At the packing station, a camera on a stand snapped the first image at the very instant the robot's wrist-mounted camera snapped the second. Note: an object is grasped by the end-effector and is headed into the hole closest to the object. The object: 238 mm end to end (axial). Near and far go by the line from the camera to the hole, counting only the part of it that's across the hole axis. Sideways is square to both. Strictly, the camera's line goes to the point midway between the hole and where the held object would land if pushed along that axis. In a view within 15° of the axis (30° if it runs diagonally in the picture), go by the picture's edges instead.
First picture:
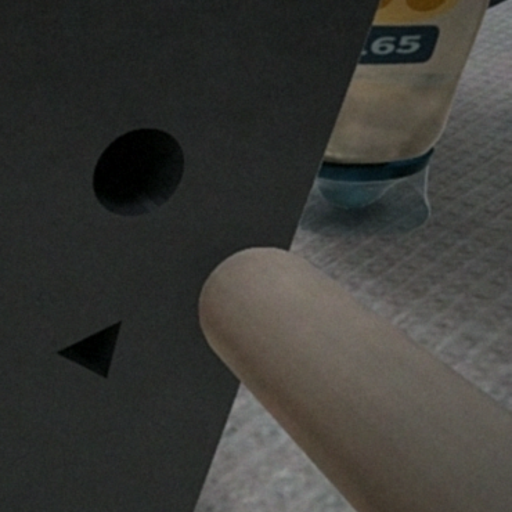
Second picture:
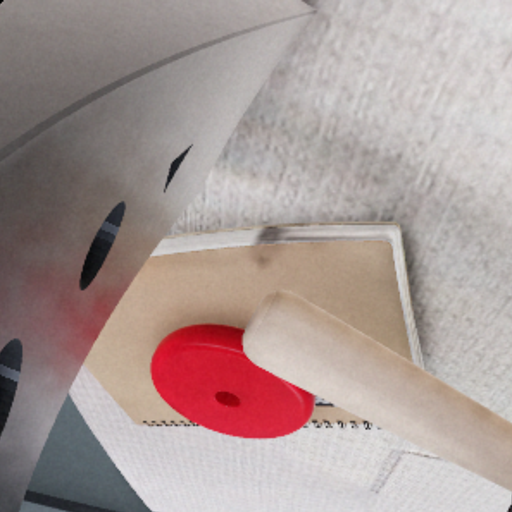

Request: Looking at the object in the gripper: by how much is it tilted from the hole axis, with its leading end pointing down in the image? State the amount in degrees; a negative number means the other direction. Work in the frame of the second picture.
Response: -2
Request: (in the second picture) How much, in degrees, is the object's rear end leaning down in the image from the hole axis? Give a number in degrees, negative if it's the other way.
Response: 2
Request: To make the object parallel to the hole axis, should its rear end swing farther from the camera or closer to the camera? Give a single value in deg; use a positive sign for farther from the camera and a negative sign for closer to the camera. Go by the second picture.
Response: 2
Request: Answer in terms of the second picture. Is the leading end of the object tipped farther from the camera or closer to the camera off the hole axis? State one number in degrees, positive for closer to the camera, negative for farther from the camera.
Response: -2
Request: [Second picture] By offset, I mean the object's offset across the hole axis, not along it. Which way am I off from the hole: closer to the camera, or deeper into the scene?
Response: Deeper into the scene.
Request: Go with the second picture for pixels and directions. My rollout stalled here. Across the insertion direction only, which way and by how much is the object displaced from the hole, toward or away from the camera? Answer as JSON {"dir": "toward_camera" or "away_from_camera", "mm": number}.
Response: {"dir": "away_from_camera", "mm": 2.0}
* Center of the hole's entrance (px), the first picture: [139, 173]
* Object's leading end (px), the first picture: [238, 287]
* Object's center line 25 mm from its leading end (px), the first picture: [393, 423]
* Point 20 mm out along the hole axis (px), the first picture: [200, 230]
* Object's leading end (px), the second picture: [252, 316]
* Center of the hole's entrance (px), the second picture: [102, 245]
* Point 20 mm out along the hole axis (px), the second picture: [195, 288]
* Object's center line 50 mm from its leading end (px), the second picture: [457, 424]
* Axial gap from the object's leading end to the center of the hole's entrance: 32.4 mm
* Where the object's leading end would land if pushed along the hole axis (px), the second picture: [103, 247]
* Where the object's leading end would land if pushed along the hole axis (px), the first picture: [129, 181]
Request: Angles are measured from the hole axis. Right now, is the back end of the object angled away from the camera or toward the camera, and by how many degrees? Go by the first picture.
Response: Toward the camera, 2 degrees
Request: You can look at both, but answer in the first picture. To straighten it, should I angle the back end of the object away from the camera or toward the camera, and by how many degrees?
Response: Away from the camera, 2 degrees
